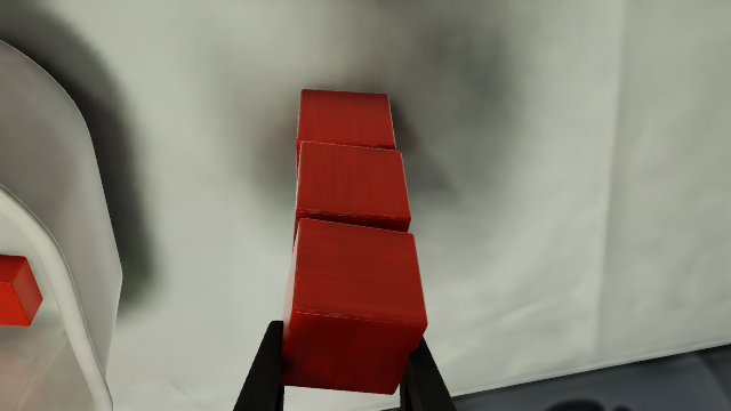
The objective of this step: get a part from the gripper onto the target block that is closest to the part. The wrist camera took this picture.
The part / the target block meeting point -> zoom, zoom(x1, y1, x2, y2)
zoom(220, 160, 460, 400)
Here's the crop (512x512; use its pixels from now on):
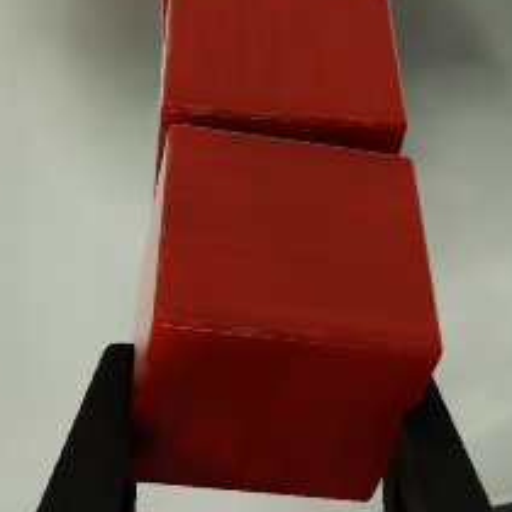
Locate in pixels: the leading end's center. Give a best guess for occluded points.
(270, 221)
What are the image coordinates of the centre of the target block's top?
(271, 199)
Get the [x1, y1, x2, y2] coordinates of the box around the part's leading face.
[137, 118, 416, 309]
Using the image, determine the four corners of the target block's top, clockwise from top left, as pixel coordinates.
(160, 105), (411, 125), (365, 279), (146, 266)
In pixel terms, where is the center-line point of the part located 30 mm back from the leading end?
(272, 414)
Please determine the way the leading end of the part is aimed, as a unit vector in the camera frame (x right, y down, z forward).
[-0.04, -0.65, 0.76]
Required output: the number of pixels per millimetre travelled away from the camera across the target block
5.0
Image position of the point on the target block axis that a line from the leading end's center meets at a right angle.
(272, 214)
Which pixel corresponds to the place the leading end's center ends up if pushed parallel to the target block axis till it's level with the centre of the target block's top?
(269, 207)
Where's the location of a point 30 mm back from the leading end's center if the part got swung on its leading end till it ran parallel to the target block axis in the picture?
(275, 421)
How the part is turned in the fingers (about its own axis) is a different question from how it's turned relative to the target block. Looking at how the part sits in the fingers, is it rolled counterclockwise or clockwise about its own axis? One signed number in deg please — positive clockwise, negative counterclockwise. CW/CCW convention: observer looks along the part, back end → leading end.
10
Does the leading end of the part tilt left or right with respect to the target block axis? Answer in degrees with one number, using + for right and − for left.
1
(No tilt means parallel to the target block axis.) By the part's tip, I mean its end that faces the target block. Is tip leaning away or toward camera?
away
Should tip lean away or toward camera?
toward
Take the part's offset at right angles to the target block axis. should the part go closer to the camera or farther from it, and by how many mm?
closer to the camera, 1.6 mm
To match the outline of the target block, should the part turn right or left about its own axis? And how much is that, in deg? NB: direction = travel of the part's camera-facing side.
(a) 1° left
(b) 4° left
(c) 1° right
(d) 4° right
b
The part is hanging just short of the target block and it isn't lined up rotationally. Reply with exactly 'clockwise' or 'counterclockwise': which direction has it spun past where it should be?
clockwise
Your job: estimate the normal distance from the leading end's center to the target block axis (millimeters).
1.6 mm
